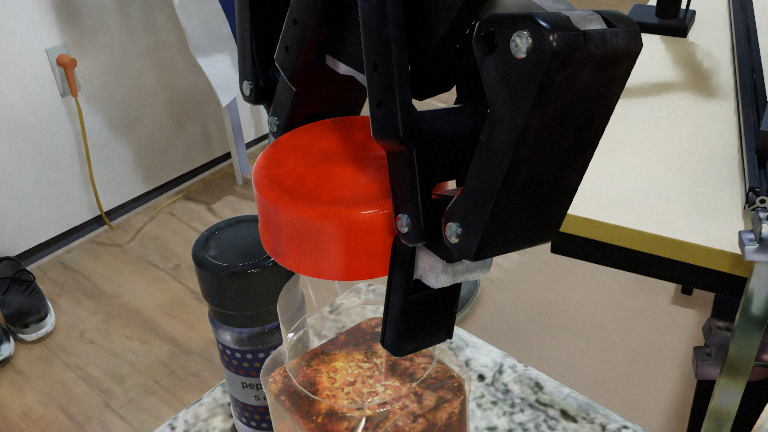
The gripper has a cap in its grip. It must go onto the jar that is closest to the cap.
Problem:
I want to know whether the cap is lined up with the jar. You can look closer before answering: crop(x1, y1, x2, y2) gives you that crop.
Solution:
crop(140, 62, 510, 432)
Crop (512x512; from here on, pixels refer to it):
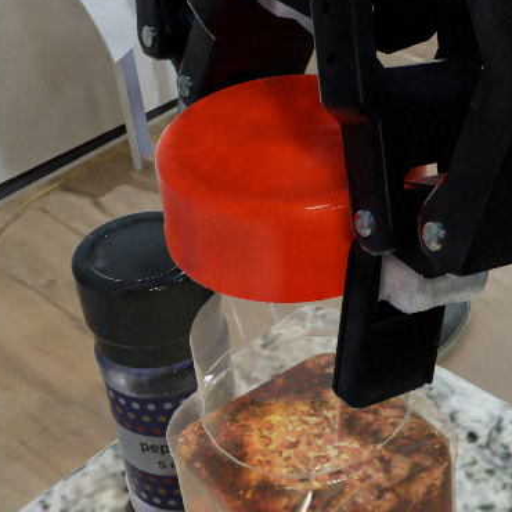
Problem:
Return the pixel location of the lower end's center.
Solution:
[299, 221]
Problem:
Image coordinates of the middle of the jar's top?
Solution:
[298, 325]
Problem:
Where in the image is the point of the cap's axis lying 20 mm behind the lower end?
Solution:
[291, 141]
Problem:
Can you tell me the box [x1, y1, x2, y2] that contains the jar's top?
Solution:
[189, 259, 405, 403]
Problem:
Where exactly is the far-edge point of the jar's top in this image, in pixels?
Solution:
[291, 259]
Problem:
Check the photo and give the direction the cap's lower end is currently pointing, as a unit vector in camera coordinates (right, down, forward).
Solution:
[0.06, 0.83, 0.56]
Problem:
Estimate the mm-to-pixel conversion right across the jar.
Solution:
4.3
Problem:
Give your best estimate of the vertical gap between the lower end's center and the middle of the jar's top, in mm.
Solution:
32 mm
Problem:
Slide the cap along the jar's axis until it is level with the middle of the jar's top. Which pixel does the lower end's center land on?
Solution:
[311, 332]
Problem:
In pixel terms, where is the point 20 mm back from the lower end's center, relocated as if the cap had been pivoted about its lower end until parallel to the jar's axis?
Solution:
[290, 142]
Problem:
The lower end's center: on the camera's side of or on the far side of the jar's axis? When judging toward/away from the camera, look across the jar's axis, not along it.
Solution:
camera's side
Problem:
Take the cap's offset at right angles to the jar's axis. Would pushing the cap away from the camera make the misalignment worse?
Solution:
No
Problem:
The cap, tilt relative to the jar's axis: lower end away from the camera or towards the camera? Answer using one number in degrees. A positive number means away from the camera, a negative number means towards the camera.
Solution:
-1
